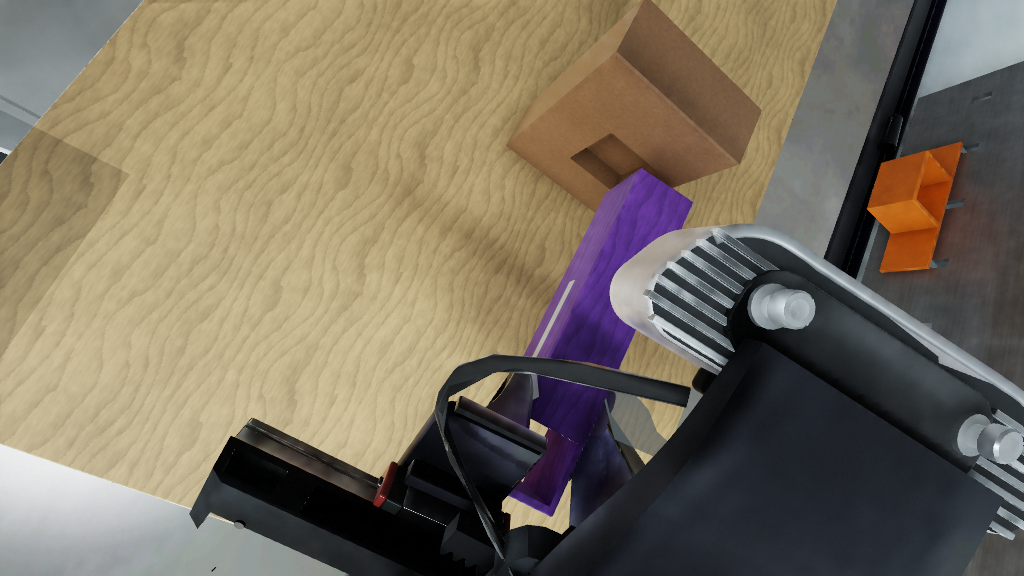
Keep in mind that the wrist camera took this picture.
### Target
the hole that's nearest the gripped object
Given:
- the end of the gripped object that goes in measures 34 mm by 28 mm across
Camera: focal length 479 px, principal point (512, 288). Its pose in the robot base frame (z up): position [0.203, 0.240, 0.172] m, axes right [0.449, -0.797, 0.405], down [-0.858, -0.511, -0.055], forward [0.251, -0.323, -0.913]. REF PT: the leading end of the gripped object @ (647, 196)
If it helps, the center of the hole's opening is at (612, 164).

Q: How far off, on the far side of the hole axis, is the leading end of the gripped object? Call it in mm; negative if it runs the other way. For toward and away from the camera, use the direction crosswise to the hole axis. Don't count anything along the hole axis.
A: -5.9

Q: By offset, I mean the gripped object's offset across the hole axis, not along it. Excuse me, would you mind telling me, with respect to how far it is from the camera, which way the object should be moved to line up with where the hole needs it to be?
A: Farther from the camera

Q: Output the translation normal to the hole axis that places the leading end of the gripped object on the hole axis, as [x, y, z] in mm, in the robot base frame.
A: [0.0, 16.2, -14.8]

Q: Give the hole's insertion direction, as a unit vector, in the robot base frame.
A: [1.00, 0.00, 0.00]

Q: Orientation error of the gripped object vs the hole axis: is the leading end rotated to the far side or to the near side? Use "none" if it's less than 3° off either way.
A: none

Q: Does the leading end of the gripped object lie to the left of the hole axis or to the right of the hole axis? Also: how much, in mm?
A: Right, 21.1 mm

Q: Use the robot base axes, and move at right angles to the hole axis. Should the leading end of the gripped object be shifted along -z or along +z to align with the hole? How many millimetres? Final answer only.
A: -z, 14.8 mm

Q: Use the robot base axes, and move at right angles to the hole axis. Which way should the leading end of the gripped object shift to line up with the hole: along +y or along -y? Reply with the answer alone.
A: +y

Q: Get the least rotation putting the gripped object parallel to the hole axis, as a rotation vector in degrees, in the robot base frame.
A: [0, 1, 0]

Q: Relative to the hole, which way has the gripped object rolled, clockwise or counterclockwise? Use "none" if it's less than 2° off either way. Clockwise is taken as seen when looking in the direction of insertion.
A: Counterclockwise

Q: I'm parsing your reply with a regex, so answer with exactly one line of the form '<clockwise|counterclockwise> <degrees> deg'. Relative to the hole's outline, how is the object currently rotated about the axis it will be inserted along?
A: counterclockwise 9 deg

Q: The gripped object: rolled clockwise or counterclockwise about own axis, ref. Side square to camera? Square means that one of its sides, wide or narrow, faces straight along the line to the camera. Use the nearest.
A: Clockwise

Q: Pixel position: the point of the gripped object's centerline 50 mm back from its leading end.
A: (602, 291)

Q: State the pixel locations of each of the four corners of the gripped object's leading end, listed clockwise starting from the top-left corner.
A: (605, 192), (641, 166), (694, 201), (651, 222)

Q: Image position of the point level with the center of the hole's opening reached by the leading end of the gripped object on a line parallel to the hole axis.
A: (656, 176)
